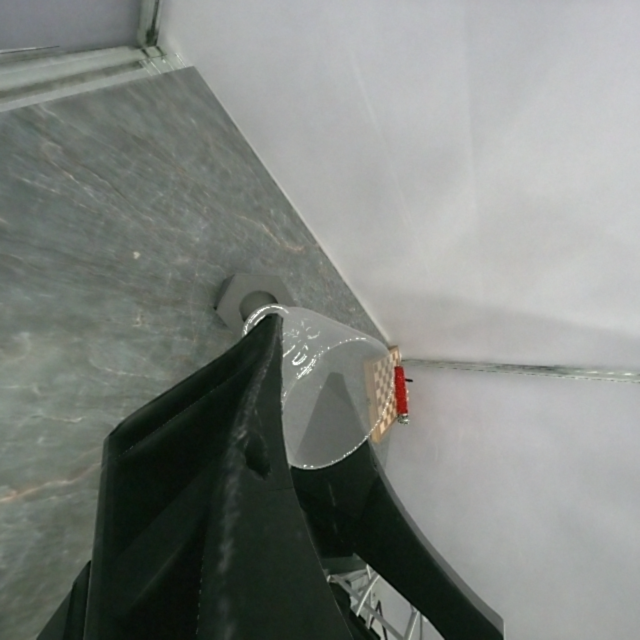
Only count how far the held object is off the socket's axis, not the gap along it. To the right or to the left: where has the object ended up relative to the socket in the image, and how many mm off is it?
To the left, 2.9 mm

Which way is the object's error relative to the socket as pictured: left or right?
Left

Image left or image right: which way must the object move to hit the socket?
Image right

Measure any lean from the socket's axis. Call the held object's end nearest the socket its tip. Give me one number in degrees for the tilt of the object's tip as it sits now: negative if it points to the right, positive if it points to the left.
+6.1°

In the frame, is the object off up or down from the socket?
up

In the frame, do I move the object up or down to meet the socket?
down
